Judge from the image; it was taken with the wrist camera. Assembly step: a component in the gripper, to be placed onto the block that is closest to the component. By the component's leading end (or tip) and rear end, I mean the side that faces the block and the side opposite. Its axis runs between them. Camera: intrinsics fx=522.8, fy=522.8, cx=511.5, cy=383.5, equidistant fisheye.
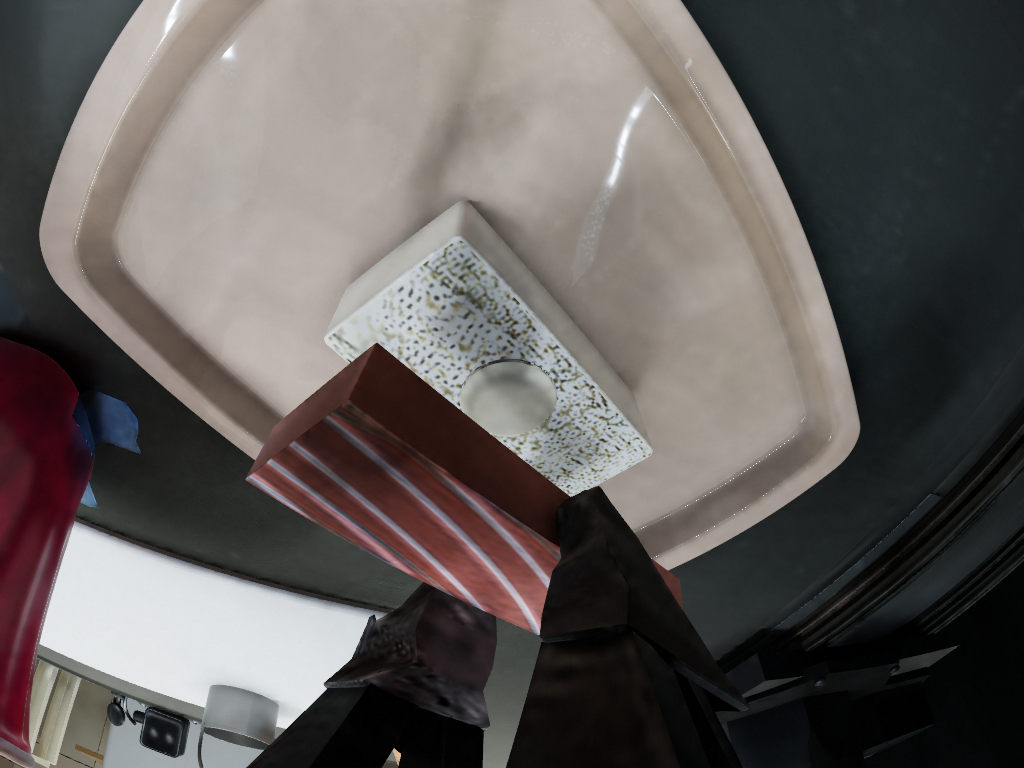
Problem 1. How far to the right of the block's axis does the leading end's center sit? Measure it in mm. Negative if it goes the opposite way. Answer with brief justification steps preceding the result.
Leading end at (511, 522), block at (505, 406)
Gap along the axis ≈ 32.2 mm
Pushed straight on, it lands at (504, 398)
Its miss has a component of 0.1 px to the left
Scale that way ≈ 4.76 px/mm
Offset = 0.1 / 4.76 = 0.0 mm
=> 0.0
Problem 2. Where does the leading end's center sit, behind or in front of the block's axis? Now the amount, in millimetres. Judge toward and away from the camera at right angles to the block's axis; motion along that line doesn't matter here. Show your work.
Leading end at (511, 522), block at (505, 406)
Gap along the axis ≈ 32.2 mm
Pushed straight on, it lands at (504, 398)
Its miss has a component of 8.7 px toward the viewer
Scale that way ≈ 3.65 px/mm
Offset = 8.7 / 3.65 = 2.4 mm
=> in front, 2.4 mm
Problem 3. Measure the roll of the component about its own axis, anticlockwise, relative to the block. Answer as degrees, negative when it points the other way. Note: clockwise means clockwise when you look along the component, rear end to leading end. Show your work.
Across its leading end, its midline runs from (458, 543) to (573, 496)
Matched to the block, that would run from (456, 542) to (575, 498)
So it's rolled about 3° anticlockwise
=> 3
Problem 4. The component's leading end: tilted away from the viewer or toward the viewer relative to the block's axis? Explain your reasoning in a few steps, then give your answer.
If it were straight, the component would be seen about 53° from end-on
It's seen about 58° from end-on
Its rear end leans 58 - 53 = 5° away from the viewer, so its leading end points toward the viewer
=> toward
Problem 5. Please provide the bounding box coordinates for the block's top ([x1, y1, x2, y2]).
[321, 229, 656, 519]
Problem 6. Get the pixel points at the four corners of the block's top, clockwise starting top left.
(321, 343), (460, 229), (656, 457), (534, 519)
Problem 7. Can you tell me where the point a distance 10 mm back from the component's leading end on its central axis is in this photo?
(508, 576)
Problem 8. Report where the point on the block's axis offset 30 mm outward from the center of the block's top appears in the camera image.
(511, 520)
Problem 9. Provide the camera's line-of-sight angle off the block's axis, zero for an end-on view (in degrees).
40 degrees
